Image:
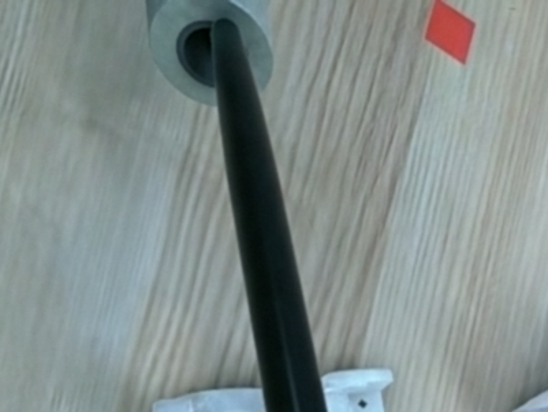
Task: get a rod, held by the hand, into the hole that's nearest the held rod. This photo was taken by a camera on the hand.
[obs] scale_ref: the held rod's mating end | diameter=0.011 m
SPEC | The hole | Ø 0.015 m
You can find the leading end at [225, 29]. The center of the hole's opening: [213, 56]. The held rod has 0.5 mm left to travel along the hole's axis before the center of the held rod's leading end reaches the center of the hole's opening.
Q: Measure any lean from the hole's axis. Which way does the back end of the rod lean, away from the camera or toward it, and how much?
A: Toward the camera, 13.4 degrees.

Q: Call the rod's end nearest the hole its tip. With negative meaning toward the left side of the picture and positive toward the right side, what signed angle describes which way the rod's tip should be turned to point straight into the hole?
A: +3.1°

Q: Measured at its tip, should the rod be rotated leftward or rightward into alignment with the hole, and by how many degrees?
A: Rightward, 3.1°

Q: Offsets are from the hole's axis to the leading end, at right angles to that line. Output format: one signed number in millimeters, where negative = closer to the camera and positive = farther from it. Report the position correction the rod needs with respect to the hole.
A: 8.0
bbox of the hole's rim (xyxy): [183, 27, 242, 82]
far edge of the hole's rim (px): [216, 82]
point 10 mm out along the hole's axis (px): [216, 90]
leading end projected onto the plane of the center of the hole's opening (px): [225, 27]
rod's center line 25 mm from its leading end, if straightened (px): [233, 119]
